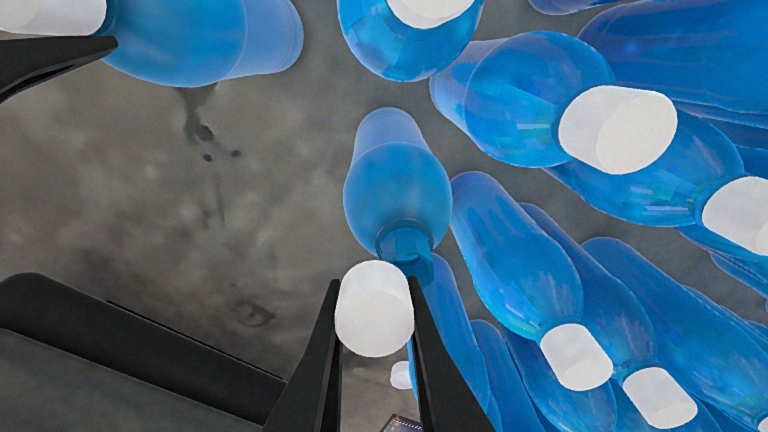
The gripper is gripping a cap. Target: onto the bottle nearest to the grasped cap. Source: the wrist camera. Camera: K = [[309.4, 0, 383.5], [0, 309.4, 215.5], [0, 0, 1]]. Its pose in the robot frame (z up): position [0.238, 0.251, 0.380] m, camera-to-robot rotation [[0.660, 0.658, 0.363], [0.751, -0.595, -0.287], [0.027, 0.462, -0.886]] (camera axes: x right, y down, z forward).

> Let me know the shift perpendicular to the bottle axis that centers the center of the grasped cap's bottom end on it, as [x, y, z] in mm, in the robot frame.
[9.0, 13.5, 0.0]
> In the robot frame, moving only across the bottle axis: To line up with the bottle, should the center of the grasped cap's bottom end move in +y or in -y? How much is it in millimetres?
13.5 mm +y
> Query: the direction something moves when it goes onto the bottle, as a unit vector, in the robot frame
[0.00, 0.00, -1.00]
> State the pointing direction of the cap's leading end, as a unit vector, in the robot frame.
[0.15, -0.14, -0.98]
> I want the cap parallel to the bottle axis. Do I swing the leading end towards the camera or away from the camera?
Towards
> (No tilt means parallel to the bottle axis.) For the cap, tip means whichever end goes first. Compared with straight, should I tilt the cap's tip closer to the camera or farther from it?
Closer to the camera.
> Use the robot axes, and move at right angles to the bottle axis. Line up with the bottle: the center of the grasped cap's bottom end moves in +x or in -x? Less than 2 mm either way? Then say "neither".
+x
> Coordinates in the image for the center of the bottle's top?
(408, 274)
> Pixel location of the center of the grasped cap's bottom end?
(374, 292)
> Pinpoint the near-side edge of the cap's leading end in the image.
(371, 260)
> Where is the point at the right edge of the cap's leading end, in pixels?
(409, 289)
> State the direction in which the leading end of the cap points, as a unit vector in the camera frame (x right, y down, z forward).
[-0.03, -0.27, 0.96]
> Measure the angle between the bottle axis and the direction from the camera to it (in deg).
39
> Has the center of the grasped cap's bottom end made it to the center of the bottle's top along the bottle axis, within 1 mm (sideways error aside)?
No
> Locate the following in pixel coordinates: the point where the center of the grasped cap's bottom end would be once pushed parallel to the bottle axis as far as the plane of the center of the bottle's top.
(374, 278)
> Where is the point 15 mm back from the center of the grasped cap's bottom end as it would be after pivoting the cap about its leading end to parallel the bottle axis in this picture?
(374, 317)
